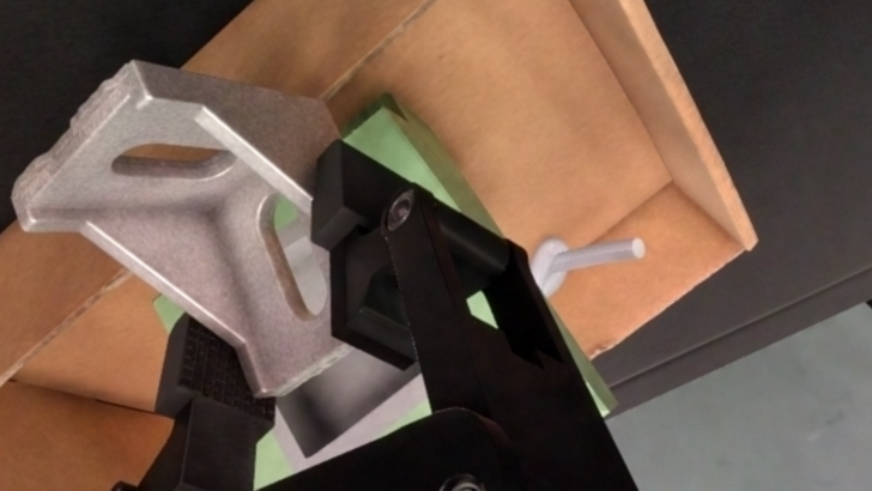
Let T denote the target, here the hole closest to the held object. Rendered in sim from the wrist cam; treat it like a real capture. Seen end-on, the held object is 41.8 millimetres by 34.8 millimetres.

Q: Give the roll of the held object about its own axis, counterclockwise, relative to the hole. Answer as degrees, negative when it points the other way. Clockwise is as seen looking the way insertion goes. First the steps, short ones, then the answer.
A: Across its leading end, its midline runs from [275, 159] to [347, 330]
Matched to the hole, that would run from [267, 167] to [357, 322]
So it's rolled about 8° clockwise
So: -8
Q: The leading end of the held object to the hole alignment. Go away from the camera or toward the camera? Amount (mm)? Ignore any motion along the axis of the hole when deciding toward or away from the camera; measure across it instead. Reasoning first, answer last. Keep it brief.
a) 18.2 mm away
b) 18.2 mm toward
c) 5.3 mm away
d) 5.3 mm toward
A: Leading end at [309, 240], hole at [318, 332]
Gap along the axis ≈ 43.3 mm
Pushed straight in, it lands at [398, 259]
Its miss has a component of 73.3 px toward the camera
Scale that way ≈ 4.03 px/mm
Offset = 73.3 / 4.03 = 18.2 mm
So: a
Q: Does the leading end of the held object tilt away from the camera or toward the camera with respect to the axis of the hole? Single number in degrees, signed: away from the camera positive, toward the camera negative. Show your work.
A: Leading end at [309, 240]
30 mm back along its center line: [169, 243]
If it were straight, that would be at [211, 219]
The difference has a component of 43.7 px away from the camera
At about 5.81 px/mm, that's 43.7 / 5.81 = 7.5 mm
Its back end leans asin(7.5 / 30) = 14° that way, so its leading end points toward the camera
So: -14
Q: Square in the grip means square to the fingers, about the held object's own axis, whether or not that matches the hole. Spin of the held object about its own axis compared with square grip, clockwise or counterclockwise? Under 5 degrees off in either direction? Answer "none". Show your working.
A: Across its leading end, its midline runs from [275, 159] to [347, 330]
Square in the fingers, that would run from [267, 167] to [357, 322]
So it's rolled about 9° clockwise
So: Clockwise
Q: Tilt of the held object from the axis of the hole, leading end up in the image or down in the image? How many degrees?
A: Up, 7 degrees
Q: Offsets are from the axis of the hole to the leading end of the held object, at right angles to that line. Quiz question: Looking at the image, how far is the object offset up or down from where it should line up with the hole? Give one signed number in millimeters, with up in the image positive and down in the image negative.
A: +17.7 mm
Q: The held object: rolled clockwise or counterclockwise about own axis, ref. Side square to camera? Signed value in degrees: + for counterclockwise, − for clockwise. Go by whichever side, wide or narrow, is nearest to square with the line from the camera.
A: 29
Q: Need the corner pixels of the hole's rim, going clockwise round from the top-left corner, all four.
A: [219, 302], [329, 211], [430, 366], [306, 461]
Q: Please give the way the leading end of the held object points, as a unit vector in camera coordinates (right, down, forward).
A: [0.61, 0.08, 0.79]
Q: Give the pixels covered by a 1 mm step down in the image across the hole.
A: 4.5
